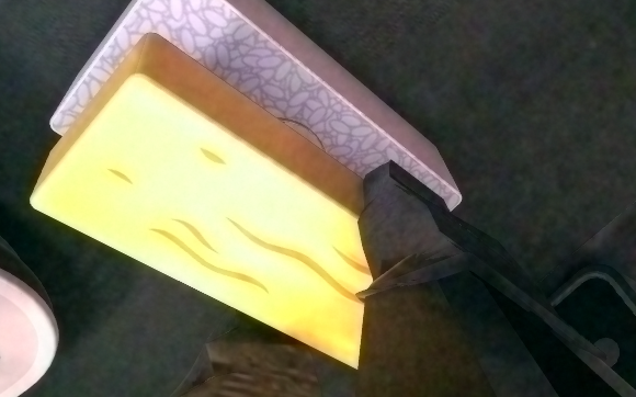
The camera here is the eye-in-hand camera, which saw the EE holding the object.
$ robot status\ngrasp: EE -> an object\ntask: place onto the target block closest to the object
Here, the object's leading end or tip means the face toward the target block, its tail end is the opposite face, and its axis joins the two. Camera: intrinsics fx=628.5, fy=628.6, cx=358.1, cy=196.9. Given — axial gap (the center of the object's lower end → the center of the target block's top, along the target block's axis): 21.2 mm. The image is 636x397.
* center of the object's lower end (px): [318, 231]
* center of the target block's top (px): [275, 167]
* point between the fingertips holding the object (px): [338, 246]
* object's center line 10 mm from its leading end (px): [320, 279]
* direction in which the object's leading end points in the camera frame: [-0.07, -0.66, 0.75]
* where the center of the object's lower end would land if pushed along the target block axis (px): [307, 164]
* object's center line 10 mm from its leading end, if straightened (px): [324, 272]
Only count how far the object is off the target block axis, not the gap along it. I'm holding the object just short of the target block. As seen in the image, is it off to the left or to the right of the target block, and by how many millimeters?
To the right, 5.8 mm
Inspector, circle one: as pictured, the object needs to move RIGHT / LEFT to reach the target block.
Left
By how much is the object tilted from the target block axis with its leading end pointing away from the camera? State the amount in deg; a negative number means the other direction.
-8
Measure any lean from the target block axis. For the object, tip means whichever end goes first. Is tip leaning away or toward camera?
toward
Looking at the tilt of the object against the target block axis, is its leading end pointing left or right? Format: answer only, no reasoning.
right
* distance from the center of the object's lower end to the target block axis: 5.8 mm
